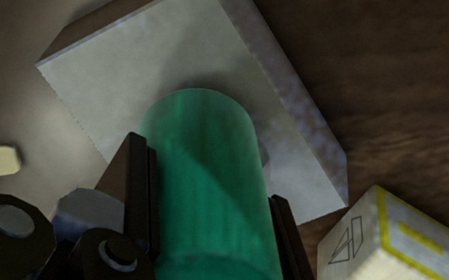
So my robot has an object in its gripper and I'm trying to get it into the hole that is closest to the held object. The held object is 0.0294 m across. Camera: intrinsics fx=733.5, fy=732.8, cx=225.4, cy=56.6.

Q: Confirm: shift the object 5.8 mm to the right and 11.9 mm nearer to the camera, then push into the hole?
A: Not yet. That move goes the wrong way. Swing the object's rear end 10° to the left and 4° further from the camera, pivoting on its leading end. Shift the object 5.8 mm to the right and 11.9 mm further from the camera. Then guide it straight in.
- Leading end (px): (195, 140)
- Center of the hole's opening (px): (212, 167)
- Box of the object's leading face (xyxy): [135, 86, 255, 189]
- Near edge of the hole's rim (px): (225, 118)
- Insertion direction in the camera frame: [0.12, -0.44, 0.89]
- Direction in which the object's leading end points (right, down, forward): [-0.06, -0.42, 0.91]
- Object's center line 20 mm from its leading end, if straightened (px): (181, 189)
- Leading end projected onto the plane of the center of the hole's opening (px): (200, 123)
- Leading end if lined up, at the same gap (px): (208, 184)
